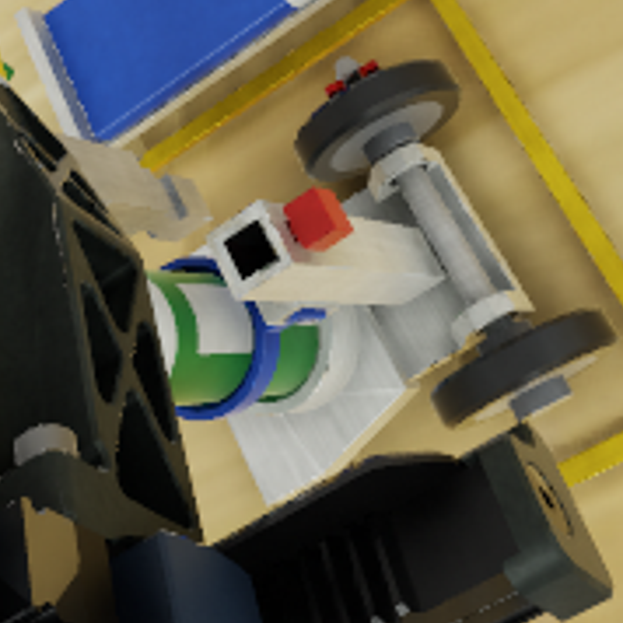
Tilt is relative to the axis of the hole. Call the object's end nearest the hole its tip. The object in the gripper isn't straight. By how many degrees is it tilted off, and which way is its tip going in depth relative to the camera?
5°, tip away from the camera
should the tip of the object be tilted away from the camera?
no
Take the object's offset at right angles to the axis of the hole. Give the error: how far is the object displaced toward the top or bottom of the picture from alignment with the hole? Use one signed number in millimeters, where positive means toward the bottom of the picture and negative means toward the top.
-5.9 mm
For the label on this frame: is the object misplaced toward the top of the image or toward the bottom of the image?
Top
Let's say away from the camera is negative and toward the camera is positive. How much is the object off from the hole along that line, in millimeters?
-3.8 mm
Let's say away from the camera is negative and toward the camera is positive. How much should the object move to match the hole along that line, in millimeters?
+3.8 mm
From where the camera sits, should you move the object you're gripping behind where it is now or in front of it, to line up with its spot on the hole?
In front
